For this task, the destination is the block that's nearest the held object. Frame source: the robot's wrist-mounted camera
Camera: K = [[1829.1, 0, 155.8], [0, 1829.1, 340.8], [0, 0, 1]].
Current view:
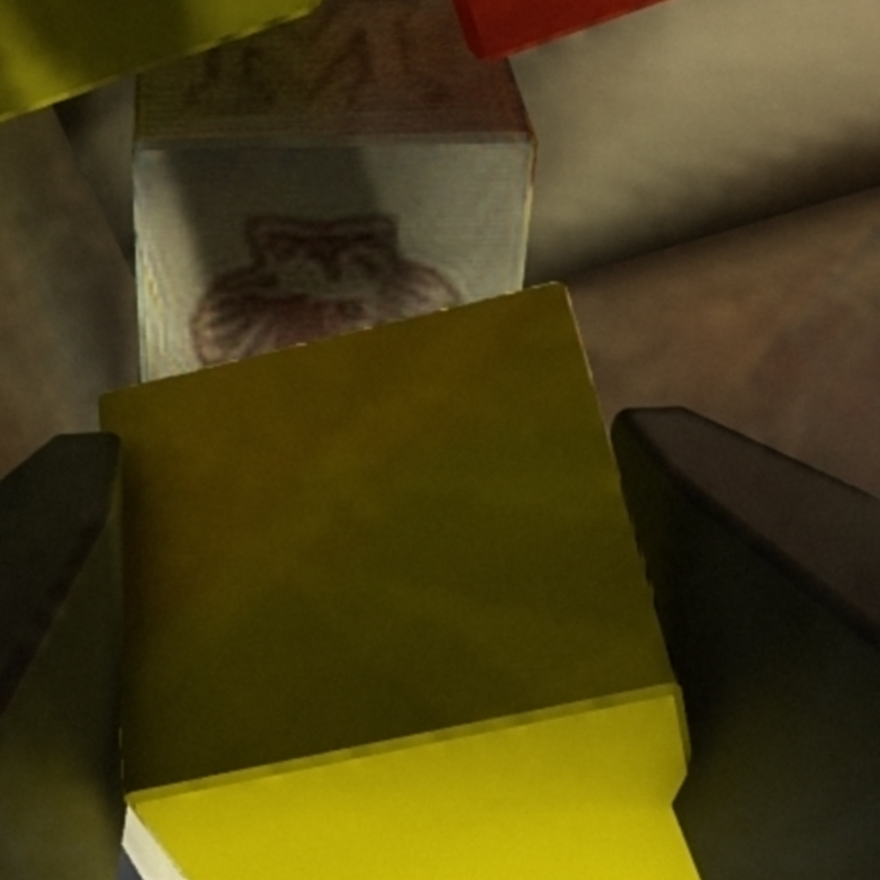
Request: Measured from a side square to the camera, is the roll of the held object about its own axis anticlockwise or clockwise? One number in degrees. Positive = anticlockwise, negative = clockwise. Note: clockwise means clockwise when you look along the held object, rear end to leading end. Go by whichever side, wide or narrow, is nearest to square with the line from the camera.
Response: 6

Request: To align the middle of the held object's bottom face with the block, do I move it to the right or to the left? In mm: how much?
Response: left, 1.5 mm

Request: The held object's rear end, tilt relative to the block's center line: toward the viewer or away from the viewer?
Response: away

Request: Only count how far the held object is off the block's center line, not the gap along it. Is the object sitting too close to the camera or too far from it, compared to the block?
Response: Too close

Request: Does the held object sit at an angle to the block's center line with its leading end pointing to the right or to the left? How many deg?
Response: left, 2 degrees

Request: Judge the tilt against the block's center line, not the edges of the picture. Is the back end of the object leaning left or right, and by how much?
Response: Right, 2°

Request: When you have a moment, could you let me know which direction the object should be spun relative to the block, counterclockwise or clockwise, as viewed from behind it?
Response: Clockwise

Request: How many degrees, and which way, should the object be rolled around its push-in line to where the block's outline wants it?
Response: 16° clockwise.

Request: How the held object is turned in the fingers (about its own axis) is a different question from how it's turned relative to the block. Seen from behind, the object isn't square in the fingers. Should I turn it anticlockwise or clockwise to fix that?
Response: clockwise

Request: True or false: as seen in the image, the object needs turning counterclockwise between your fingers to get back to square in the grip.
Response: False
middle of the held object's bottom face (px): (371, 464)
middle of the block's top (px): (329, 305)
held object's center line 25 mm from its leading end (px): (436, 819)
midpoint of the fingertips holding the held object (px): (333, 504)
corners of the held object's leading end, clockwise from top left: (93, 390), (563, 274), (613, 528), (218, 615)
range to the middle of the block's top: 14.1 cm
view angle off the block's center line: 35 degrees
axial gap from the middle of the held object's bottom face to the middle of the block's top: 22.3 mm
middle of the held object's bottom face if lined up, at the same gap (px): (353, 495)
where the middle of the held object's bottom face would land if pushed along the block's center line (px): (345, 275)
